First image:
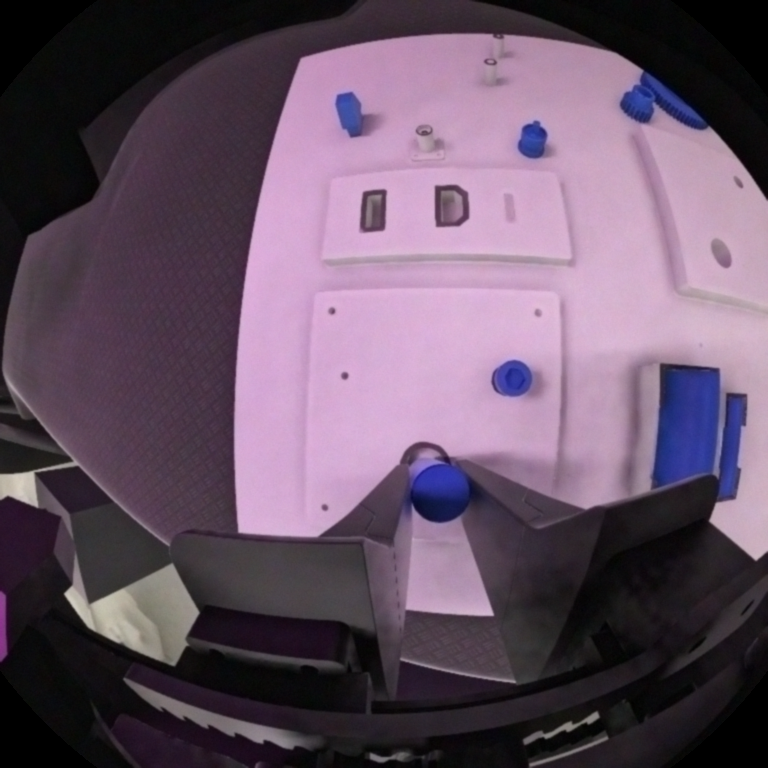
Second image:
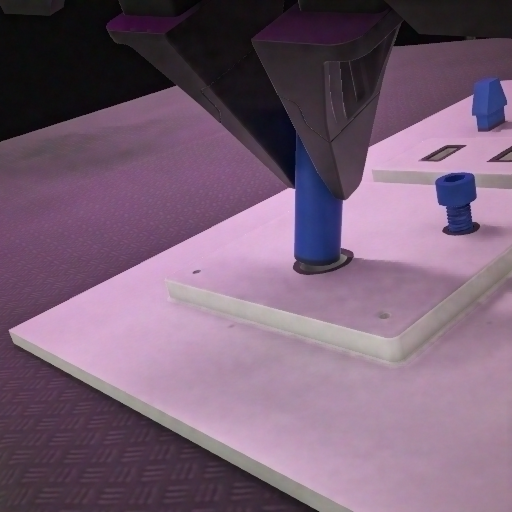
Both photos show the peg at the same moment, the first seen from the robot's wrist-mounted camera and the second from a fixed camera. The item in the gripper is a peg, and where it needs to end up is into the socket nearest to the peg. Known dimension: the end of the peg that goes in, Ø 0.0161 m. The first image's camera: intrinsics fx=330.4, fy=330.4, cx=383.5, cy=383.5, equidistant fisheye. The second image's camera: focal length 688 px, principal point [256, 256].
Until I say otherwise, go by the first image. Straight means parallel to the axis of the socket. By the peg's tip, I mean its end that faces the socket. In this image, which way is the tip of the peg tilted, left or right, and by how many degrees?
Left, 10 degrees
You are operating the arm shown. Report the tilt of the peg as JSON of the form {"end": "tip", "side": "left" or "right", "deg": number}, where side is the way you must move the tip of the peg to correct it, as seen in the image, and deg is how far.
{"end": "tip", "side": "right", "deg": 10}
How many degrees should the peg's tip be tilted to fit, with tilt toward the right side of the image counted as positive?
10°
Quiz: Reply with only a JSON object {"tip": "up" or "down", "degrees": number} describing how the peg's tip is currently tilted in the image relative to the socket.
{"tip": "down", "degrees": 9}
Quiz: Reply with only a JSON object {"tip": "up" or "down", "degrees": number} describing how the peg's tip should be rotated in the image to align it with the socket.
{"tip": "up", "degrees": 9}
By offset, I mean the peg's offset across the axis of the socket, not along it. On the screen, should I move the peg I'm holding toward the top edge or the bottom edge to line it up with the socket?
top
